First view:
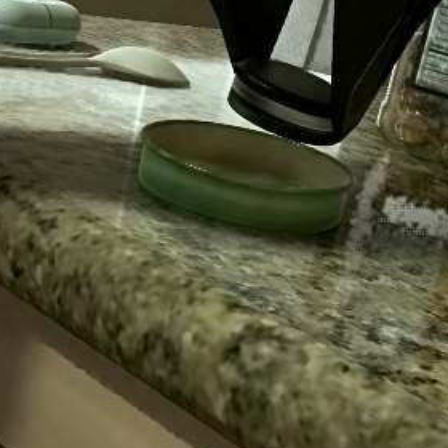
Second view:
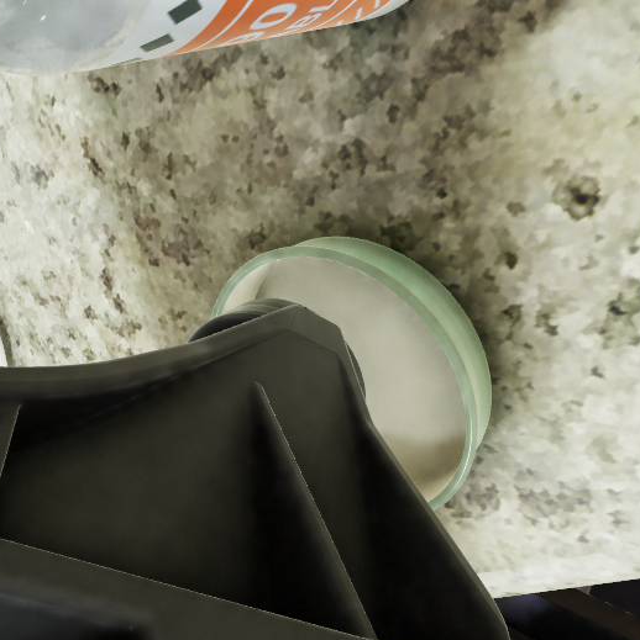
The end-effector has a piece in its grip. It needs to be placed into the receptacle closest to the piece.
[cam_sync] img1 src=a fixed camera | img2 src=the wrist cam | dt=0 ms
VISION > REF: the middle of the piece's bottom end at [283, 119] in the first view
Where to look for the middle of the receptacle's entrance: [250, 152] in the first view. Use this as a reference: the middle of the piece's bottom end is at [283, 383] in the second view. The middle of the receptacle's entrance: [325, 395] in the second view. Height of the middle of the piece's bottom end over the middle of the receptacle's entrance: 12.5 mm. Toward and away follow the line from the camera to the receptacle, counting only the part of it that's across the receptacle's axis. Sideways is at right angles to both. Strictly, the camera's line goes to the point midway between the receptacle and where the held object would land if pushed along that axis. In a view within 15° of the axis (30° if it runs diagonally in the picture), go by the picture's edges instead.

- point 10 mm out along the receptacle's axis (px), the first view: [257, 123]
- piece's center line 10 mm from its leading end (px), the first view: [293, 92]
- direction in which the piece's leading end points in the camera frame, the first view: [-0.37, 0.86, 0.36]
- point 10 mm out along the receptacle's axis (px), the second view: [302, 415]
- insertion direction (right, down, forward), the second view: [0.60, -0.42, 0.68]
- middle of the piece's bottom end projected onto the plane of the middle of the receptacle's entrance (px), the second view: [313, 360]
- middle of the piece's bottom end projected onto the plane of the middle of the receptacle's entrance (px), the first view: [275, 154]
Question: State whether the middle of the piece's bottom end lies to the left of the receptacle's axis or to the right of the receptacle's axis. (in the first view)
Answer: right
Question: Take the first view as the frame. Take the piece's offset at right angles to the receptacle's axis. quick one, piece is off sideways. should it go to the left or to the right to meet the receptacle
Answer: to the left
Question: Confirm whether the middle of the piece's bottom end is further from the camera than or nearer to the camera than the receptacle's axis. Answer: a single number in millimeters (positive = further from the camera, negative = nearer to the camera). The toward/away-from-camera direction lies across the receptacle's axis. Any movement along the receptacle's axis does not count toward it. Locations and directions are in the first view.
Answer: 4.7
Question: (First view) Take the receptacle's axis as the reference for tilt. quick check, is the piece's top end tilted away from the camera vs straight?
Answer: no
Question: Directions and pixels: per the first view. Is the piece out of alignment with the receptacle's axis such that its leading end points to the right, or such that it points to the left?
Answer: left
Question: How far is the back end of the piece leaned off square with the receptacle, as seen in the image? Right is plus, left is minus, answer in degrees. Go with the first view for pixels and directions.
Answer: 7°
